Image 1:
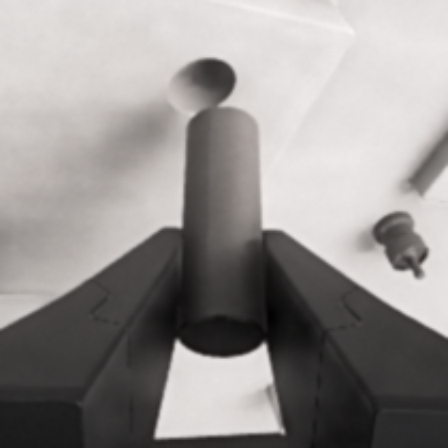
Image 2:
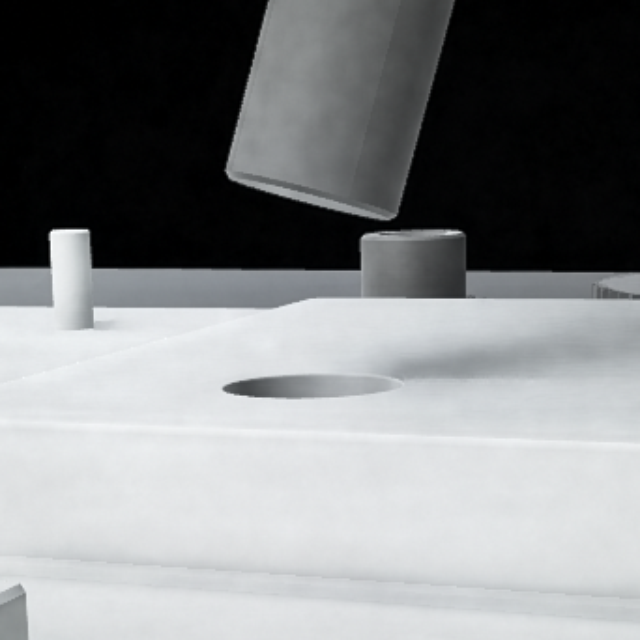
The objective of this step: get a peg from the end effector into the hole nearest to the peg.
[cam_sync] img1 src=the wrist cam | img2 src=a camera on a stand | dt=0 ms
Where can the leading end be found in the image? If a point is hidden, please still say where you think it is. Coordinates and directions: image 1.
(222, 128)

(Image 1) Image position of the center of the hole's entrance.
(201, 86)

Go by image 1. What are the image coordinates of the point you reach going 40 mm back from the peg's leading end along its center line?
(221, 292)

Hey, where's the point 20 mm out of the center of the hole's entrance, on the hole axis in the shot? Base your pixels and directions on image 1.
(226, 145)

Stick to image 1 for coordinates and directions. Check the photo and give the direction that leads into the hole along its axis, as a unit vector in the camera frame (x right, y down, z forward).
[-0.26, -0.65, 0.72]

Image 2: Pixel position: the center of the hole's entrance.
(312, 384)

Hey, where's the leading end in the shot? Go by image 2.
(309, 199)

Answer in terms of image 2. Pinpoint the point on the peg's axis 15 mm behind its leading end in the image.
(352, 34)

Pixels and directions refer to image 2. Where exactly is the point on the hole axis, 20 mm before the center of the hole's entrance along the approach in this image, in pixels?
(307, 168)

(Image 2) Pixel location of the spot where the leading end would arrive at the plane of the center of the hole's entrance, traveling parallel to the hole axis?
(314, 388)

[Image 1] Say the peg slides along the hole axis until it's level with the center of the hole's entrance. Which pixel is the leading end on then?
(202, 78)

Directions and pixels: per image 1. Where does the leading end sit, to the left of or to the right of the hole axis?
right

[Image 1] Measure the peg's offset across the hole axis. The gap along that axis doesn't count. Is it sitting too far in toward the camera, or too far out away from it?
Too far in toward the camera

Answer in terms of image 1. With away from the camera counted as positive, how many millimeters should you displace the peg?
2 mm

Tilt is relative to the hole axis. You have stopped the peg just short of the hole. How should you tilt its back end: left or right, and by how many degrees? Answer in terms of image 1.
Right, 17°

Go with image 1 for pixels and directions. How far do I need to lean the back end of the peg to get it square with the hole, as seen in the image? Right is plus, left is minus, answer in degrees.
17°

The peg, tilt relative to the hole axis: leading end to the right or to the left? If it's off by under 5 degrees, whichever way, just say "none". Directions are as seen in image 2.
left

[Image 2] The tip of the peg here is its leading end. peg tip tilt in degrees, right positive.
-16
